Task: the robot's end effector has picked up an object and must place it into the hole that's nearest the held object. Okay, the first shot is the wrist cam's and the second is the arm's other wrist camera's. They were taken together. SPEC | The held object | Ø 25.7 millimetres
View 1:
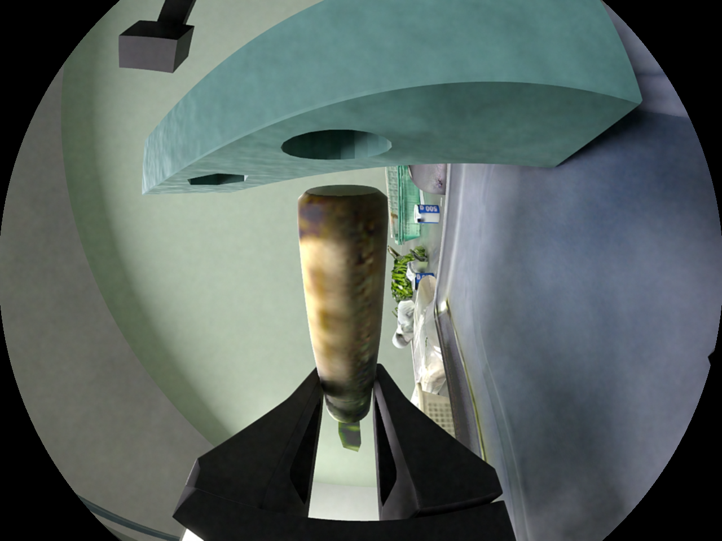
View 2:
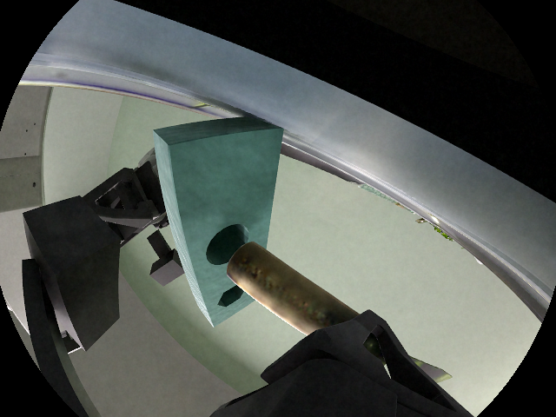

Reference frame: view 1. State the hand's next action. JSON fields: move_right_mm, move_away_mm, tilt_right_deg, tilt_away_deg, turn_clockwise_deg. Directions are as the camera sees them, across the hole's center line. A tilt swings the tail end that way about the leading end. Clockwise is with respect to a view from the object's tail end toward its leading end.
{"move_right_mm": -1.7, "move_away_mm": 2.7, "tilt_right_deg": 0, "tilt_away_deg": -15, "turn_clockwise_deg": 0}
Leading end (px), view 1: (342, 189)
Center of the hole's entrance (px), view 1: (336, 147)
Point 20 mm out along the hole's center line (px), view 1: (337, 215)
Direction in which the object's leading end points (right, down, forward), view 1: [0.01, -0.89, -0.46]
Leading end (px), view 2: (238, 257)
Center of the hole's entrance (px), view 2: (228, 245)
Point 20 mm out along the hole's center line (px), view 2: (248, 266)
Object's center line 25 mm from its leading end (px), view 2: (274, 284)
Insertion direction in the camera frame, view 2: [-0.69, -0.50, 0.53]
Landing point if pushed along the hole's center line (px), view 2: (226, 243)
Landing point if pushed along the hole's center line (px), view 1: (342, 145)
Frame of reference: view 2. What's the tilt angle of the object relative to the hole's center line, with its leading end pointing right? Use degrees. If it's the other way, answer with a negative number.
-8
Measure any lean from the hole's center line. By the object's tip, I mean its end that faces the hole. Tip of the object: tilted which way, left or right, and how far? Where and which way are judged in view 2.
8° to the left
